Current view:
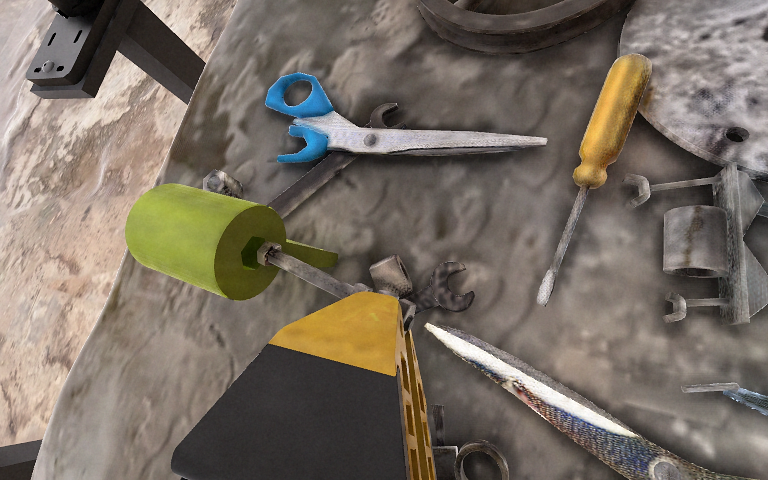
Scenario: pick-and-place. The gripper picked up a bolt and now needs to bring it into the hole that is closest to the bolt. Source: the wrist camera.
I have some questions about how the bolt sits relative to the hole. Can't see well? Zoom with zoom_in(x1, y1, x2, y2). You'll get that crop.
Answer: zoom_in(210, 180, 360, 330)
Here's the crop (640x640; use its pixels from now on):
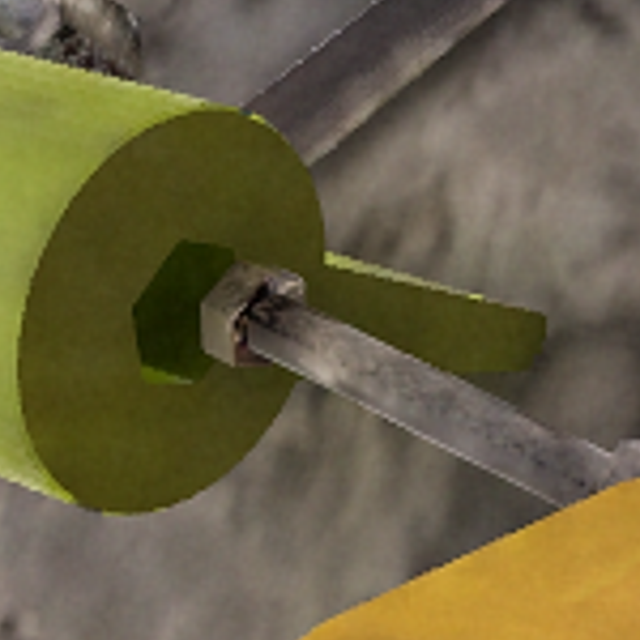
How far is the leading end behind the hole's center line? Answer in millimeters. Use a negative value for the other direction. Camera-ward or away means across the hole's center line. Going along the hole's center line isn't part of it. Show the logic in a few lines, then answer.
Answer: Leading end at (239, 307), hole at (189, 313)
Gap along the axis ≈ 2.7 mm
Pushed straight in, it lands at (218, 300)
Its miss has a component of 23.0 px away from the viewer
Scale that way ≈ 6.91 px/mm
Offset = 23.0 / 6.91 = 3.3 mm
Answer: 3.3
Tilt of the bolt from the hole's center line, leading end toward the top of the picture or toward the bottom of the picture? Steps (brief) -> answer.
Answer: Leading end at (239, 307)
30 mm back along its center line: (482, 428)
If it were straight, that would be at (496, 386)
The difference has a component of 44.0 px toward the bottom of the picture
At about 11.13 px/mm, that's 44.0 / 11.13 = 4.0 mm
Its back end leans asin(4.0 / 30) = 8° that way, so its leading end points toward the top of the picture
Answer: up
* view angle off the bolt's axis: 52°
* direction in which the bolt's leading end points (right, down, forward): [-0.86, -0.35, 0.38]
